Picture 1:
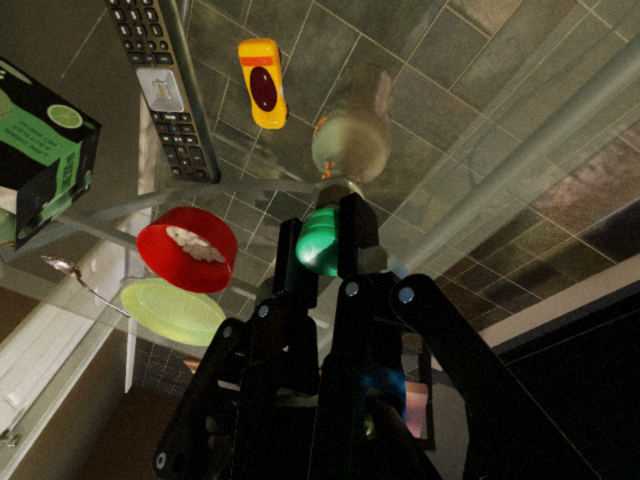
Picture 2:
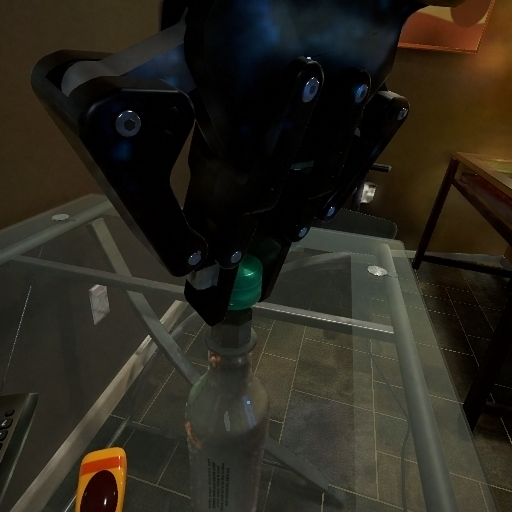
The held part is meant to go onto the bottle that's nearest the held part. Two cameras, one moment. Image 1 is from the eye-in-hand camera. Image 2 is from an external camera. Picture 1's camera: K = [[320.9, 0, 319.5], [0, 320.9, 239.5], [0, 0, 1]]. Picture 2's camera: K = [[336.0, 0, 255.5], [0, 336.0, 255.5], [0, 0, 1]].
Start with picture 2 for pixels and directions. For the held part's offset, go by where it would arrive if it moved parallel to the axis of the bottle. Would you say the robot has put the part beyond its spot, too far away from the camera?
Yes
